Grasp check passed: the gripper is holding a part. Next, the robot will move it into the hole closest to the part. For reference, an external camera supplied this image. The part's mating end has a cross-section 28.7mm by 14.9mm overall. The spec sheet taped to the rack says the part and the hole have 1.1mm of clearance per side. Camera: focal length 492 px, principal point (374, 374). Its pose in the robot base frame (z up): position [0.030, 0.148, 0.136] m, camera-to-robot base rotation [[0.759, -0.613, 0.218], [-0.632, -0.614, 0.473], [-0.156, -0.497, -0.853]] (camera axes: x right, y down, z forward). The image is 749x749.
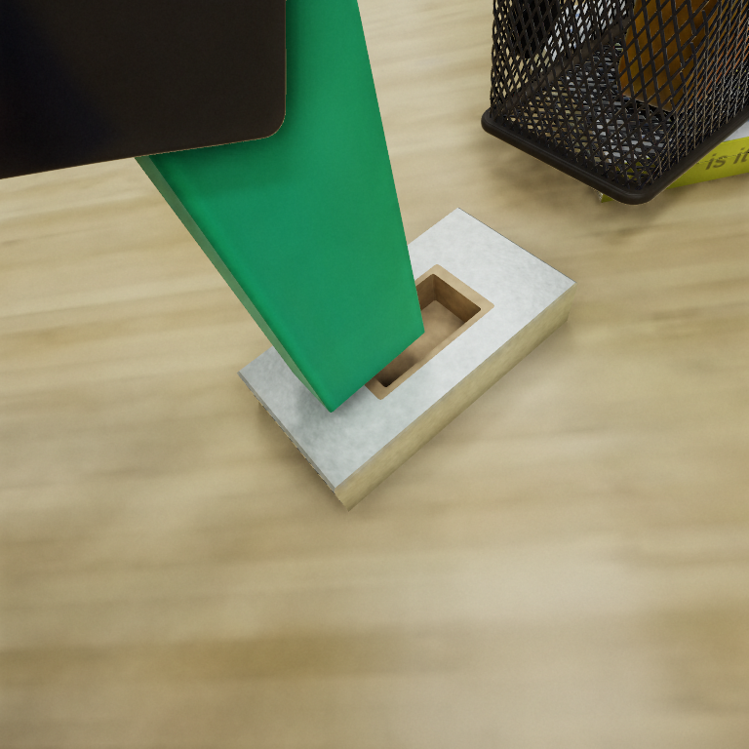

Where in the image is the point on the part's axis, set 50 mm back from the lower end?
(281, 179)
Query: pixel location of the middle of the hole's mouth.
(410, 327)
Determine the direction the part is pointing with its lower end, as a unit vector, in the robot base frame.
[0.05, 0.00, -1.00]
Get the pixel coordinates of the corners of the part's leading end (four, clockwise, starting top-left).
(293, 373), (384, 297), (426, 332), (331, 414)
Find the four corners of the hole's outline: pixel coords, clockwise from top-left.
(340, 344), (433, 272), (482, 309), (385, 388)
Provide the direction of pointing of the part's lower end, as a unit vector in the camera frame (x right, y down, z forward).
[0.19, 0.46, 0.87]
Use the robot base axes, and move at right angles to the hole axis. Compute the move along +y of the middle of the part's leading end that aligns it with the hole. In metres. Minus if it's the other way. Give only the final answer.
-0.001
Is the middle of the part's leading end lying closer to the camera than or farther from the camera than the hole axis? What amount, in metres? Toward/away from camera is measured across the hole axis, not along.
Closer, 0.006 m
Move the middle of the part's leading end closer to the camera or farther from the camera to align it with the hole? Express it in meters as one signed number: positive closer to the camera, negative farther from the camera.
-0.006
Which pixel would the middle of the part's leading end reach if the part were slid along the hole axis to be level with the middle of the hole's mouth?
(361, 361)
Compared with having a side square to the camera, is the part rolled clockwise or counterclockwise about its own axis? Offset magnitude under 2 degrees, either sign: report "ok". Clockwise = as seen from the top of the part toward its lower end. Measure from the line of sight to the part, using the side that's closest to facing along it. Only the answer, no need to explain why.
Counterclockwise
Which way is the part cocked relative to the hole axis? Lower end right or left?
Right
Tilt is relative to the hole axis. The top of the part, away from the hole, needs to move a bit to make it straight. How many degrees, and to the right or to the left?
3° to the right
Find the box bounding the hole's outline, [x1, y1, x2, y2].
[340, 272, 482, 388]
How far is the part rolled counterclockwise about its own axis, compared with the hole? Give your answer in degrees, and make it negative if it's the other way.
0
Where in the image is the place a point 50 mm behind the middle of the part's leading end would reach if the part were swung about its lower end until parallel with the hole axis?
(295, 168)
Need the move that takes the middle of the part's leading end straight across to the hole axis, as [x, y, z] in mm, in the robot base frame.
[14.7, -1.1, 0.0]
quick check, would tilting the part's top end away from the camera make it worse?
no
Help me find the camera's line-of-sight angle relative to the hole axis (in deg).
36 degrees
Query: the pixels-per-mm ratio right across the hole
4.1
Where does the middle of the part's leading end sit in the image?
(359, 353)
